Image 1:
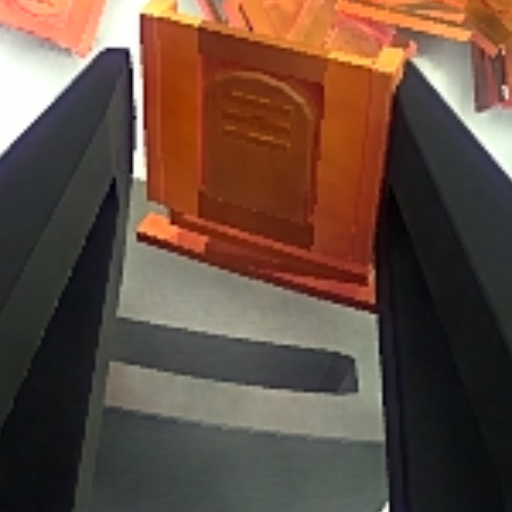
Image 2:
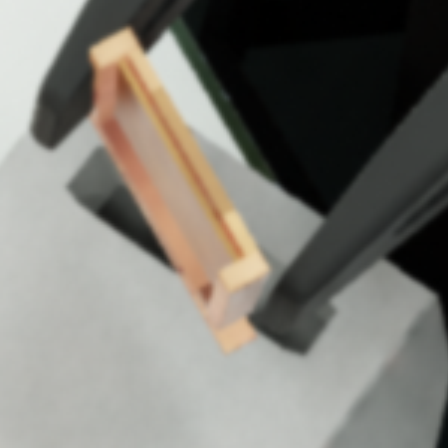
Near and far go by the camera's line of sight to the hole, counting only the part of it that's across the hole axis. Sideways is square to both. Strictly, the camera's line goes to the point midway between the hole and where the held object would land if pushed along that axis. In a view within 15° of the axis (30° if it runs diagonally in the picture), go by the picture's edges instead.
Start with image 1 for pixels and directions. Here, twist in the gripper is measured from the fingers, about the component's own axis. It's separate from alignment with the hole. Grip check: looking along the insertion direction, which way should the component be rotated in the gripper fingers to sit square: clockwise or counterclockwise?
Counterclockwise
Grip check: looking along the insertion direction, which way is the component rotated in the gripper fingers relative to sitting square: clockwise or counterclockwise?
Clockwise
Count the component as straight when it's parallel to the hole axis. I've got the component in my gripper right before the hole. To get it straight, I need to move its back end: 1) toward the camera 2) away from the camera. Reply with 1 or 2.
2
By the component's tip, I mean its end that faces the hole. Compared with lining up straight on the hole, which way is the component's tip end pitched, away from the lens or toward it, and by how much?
Away from the lens, 3.6°
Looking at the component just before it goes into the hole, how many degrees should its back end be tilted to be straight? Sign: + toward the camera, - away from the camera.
-3.6°
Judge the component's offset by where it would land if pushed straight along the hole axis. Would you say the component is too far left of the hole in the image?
Yes
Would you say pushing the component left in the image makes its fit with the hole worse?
Yes
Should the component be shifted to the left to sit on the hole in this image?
No
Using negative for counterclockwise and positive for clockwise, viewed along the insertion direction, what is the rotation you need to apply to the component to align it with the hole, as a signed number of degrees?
-23.2°
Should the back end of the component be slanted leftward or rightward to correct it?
It should be slanted rightward.
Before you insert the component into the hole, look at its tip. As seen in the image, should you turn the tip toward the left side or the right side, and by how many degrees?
The left side, 12.4 degrees
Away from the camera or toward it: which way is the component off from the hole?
away
